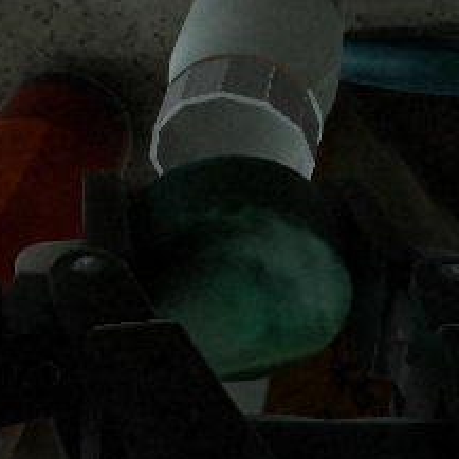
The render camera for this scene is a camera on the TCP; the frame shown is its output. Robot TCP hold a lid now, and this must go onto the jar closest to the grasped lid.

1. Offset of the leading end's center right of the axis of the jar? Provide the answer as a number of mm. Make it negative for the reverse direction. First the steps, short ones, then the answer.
Leading end at (222, 241), jar at (229, 160)
Gap along the axis ≈ 27.6 mm
Pushed straight on, it lands at (243, 153)
Its miss has a component of 12.5 px right
Scale that way ≈ 4.66 px/mm
Offset = 12.5 / 4.66 = 2.7 mm
Final answer: +2.7
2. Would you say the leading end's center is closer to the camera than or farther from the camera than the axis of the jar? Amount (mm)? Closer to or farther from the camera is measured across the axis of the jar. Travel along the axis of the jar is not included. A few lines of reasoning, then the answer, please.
Leading end at (222, 241), jar at (229, 160)
Gap along the axis ≈ 27.6 mm
Pushed straight on, it lands at (243, 153)
Its miss has a component of 9.6 px closer to the camera
Scale that way ≈ 3.52 px/mm
Offset = 9.6 / 3.52 = 2.7 mm
Final answer: 2.7 mm closer
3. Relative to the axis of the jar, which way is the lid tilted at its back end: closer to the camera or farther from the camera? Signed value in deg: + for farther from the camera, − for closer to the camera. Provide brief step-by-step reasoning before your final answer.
Leading end at (222, 241)
10 mm back along its center line: (231, 277)
If it were straight, that would be at (214, 278)
The difference has a component of 3.6 px closer to the camera
At about 3.73 px/mm, that's 3.6 / 3.73 = 1.0 mm
Its back end leans asin(1.0 / 10) = 6° that way, so its leading end points farther from the camera
Final answer: -6
